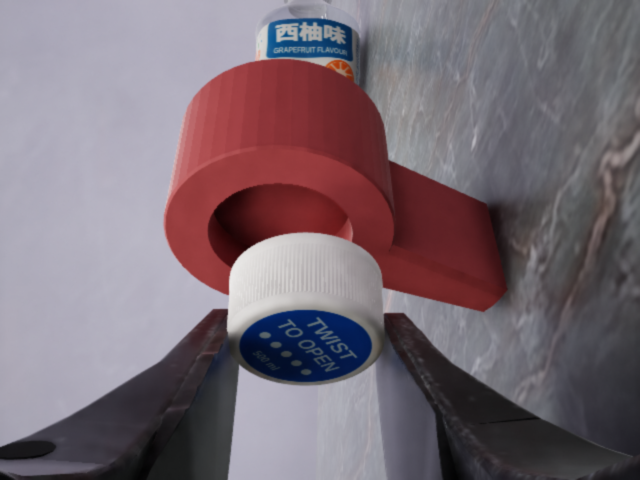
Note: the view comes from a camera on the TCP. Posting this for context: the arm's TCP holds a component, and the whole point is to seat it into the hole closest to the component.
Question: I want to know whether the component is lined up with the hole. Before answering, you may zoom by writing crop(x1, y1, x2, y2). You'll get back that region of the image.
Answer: crop(120, 90, 510, 480)
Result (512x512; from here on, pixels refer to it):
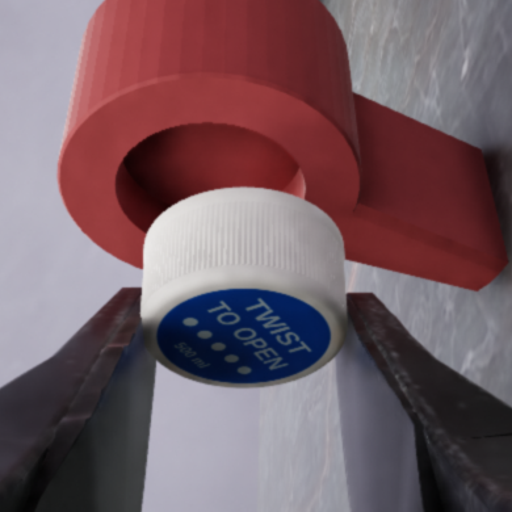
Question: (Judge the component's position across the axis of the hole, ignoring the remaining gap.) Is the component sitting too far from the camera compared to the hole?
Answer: No
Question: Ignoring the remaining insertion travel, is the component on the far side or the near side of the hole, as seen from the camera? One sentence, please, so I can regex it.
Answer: It is on the near side.
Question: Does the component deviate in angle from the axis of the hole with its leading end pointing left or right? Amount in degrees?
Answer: 0.0°
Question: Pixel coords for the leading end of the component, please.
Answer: [244, 252]
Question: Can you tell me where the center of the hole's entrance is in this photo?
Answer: [210, 192]
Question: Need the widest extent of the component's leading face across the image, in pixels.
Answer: 199
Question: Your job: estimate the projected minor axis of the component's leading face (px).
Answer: 122
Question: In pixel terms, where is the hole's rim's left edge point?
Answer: [115, 190]
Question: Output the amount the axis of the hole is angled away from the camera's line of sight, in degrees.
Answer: 47.4
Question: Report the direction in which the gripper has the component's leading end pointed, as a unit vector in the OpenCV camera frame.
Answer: [-0.01, -0.75, 0.66]
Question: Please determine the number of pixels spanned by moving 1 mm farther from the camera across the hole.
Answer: 4.0
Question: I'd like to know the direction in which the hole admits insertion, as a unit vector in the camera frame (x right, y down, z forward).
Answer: [-0.01, -0.74, 0.67]
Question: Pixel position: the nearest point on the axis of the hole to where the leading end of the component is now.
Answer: [207, 264]
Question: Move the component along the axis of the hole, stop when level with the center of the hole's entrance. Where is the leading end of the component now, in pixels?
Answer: [244, 180]
